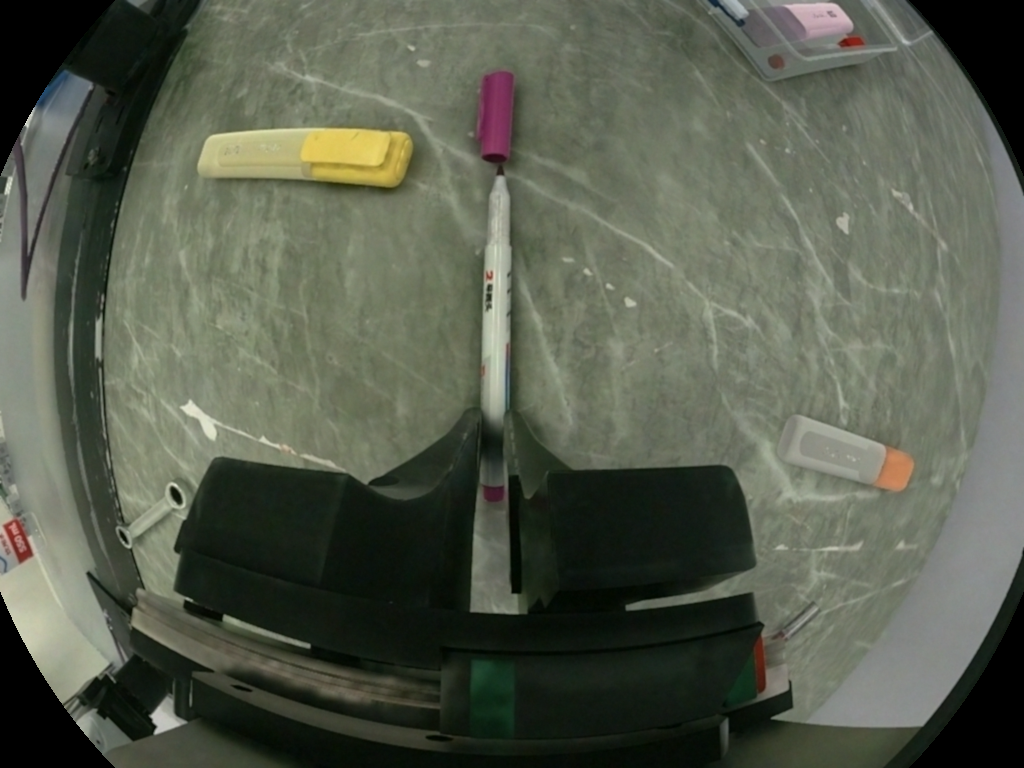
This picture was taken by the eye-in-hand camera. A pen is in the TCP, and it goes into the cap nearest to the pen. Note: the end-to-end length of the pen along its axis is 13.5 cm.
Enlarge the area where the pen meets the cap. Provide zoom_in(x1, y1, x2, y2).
zoom_in(450, 130, 550, 230)
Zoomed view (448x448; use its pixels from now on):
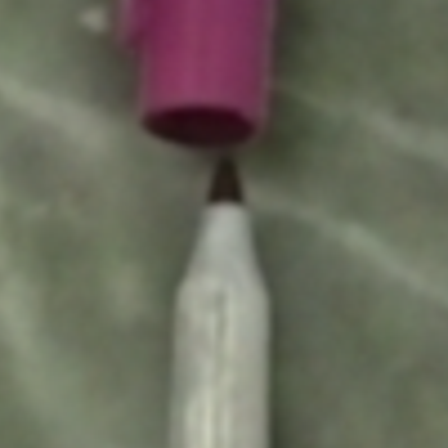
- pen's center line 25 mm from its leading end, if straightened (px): (214, 418)
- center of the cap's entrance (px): (201, 127)
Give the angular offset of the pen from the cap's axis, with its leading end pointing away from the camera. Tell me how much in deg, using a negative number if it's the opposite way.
4
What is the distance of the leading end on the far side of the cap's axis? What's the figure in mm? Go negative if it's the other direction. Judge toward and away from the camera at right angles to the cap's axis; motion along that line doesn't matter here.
4.4
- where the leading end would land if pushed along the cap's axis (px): (227, 146)
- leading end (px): (227, 159)
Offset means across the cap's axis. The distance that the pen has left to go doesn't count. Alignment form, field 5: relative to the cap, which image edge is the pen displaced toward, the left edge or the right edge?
Right edge
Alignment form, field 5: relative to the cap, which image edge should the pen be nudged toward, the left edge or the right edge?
Left edge
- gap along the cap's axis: 1.4 mm
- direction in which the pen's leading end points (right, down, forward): [0.02, -0.99, -0.12]
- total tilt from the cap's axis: 4°
